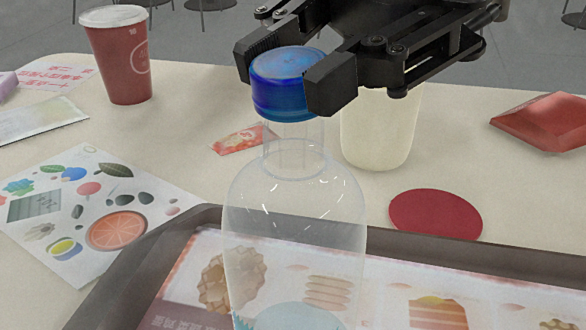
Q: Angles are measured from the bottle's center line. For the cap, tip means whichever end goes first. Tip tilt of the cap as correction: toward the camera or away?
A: As correction, the tip should be tilted 5° toward the camera.
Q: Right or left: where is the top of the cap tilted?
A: left
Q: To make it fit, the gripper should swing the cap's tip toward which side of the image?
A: Left
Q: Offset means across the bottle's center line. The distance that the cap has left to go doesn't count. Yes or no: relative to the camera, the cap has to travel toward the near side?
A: Yes
